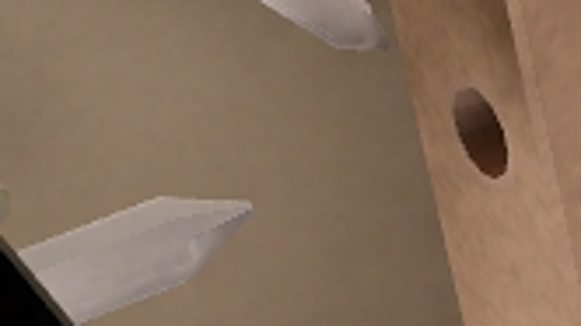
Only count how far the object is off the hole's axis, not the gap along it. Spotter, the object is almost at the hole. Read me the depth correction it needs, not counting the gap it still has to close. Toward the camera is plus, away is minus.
-1.8 mm
